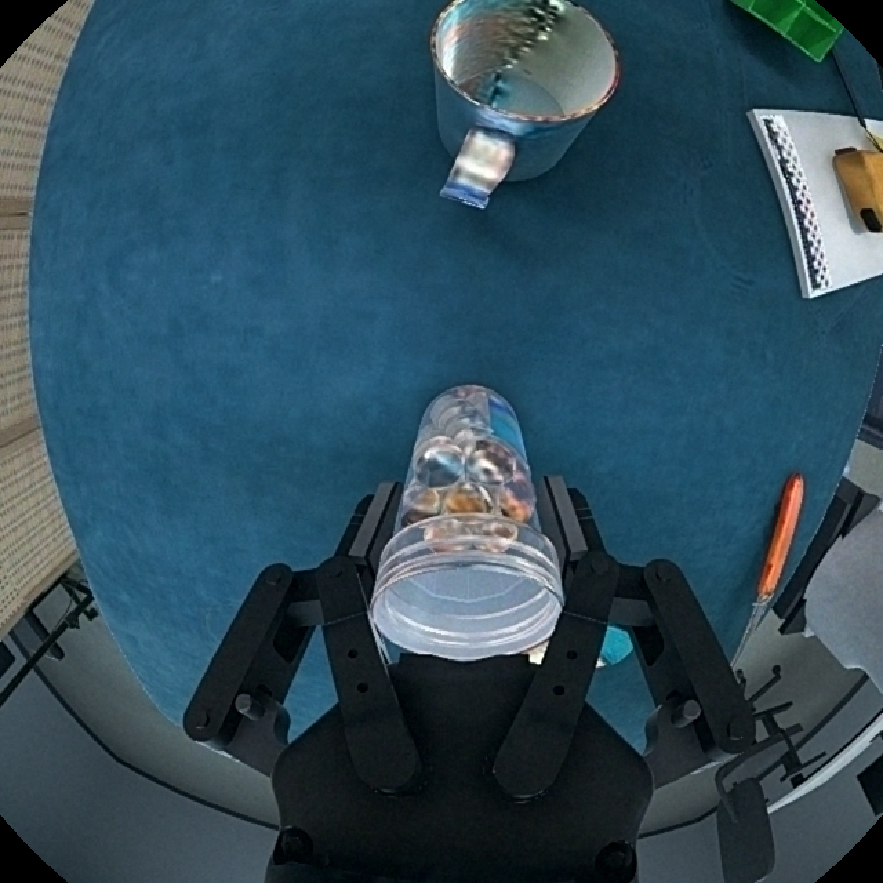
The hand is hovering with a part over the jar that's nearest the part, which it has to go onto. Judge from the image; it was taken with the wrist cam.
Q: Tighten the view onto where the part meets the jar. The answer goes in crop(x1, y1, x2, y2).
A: crop(320, 300, 630, 610)
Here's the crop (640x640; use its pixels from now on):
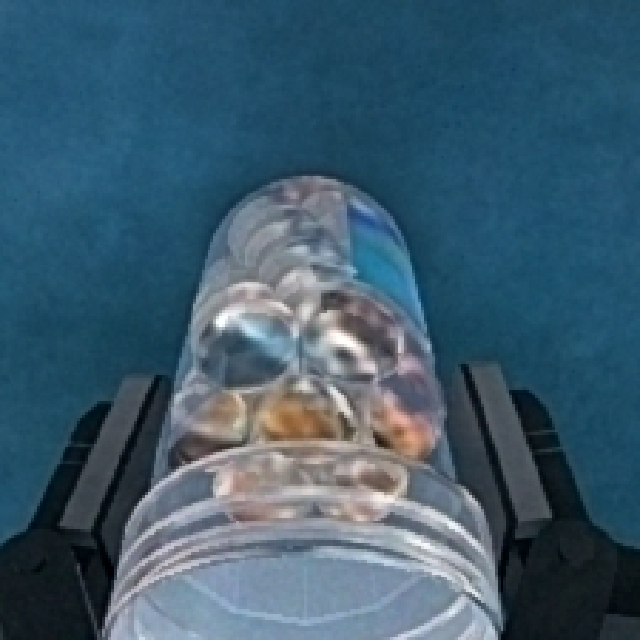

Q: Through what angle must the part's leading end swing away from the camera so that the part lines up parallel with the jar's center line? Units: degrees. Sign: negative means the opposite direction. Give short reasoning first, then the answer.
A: If it were straight, the part would be seen about 40° from end-on
It's seen about 54° from end-on
Its tail end leans 54 - 40 = 14° away from the camera, so its leading end points toward the camera
Answer: 14

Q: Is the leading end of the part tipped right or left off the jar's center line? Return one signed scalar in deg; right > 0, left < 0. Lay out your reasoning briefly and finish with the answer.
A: Leading end at (307, 564)
10 mm back along its center line: (307, 620)
If it were straight, that would be at (308, 609)
The difference has a component of 1.8 px left
At about 7.12 px/mm, that's 1.8 / 7.12 = 0.3 mm
Its tail end leans asin(0.3 / 10) = 2° that way, so its leading end points right
Answer: 2

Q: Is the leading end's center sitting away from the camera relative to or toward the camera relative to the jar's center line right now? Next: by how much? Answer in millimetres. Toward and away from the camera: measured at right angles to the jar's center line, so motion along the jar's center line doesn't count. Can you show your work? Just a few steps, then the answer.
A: Leading end at (307, 564), jar at (303, 512)
Gap along the axis ≈ 7.1 mm
Pushed straight on, it lands at (307, 535)
Its miss has a component of 23.6 px away from the camera
Scale that way ≈ 5.06 px/mm
Offset = 23.6 / 5.06 = 4.7 mm
Answer: away, 4.7 mm
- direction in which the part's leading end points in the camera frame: [0.05, -0.58, 0.81]
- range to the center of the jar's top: 12.8 cm
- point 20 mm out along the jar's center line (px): (305, 599)
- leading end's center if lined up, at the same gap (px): (304, 540)
